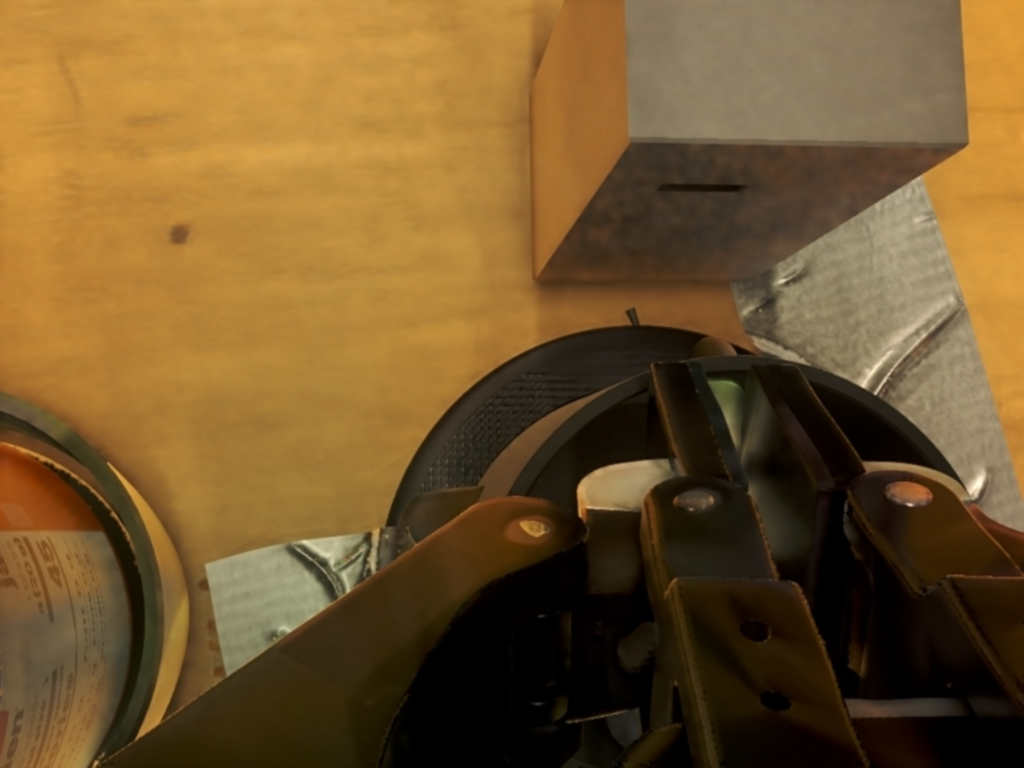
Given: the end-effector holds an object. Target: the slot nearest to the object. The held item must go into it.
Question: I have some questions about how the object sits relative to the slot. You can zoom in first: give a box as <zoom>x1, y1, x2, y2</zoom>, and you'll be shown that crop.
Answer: <zoom>560, 130, 860, 430</zoom>
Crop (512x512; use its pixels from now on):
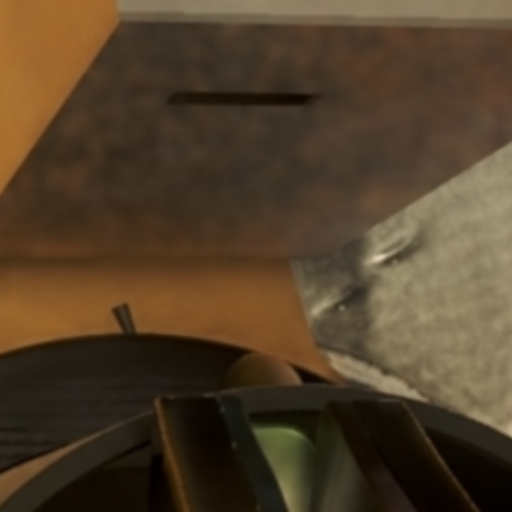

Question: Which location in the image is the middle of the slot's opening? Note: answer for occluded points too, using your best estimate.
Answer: x=243, y=99

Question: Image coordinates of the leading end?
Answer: x=260, y=424

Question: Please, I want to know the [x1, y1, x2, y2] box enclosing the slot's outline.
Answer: [172, 92, 315, 105]

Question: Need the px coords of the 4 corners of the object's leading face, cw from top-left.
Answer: x=206, y=424, x=316, y=421, x=313, y=425, x=206, y=427

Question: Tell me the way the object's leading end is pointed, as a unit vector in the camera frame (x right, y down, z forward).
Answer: [-0.01, -0.99, 0.10]

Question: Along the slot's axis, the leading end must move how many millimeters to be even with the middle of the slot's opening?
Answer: 27.9 mm

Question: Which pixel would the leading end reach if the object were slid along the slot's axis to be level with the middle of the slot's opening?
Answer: x=249, y=109

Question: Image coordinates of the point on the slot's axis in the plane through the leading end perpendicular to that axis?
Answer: x=255, y=420

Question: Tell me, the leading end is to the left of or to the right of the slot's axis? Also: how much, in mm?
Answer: right, 0.5 mm

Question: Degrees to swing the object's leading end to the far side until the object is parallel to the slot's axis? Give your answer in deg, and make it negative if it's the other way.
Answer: 0

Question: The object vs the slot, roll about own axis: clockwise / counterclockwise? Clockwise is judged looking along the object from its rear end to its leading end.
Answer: counterclockwise

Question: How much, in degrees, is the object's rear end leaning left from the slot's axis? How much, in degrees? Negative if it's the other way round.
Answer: 0

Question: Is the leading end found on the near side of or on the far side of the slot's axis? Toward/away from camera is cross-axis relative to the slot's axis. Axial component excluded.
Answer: far side

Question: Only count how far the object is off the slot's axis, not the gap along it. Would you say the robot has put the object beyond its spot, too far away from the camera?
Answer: Yes

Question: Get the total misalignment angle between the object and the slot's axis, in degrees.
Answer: 0°
